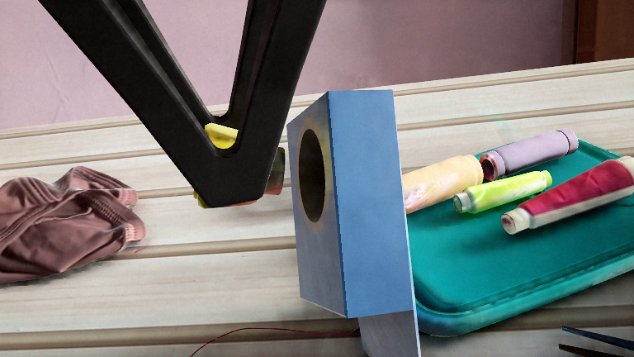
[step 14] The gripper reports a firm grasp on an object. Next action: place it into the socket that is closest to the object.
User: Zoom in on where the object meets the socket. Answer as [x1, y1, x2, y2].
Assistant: [190, 40, 400, 250]
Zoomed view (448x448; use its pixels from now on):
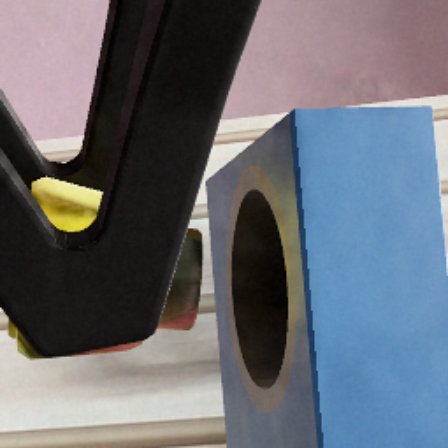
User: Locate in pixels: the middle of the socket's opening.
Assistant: x=257, y=290
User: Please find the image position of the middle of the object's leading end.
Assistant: x=196, y=280
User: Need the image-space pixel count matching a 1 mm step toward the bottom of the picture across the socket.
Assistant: 7.6
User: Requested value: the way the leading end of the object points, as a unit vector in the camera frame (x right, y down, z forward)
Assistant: [0.98, 0.06, 0.17]
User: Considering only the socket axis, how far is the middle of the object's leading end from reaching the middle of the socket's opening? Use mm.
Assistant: 8.5 mm
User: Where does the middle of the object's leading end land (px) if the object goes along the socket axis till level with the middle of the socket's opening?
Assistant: x=259, y=277
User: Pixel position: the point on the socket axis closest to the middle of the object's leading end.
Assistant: x=195, y=294
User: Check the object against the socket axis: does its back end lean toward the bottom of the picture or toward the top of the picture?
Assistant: Up
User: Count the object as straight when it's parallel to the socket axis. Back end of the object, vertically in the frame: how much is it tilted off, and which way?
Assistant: 7°, up
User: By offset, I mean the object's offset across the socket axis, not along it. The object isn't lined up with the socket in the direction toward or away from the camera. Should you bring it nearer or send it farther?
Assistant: Farther
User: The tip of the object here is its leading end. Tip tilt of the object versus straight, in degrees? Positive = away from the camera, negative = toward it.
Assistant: -6°
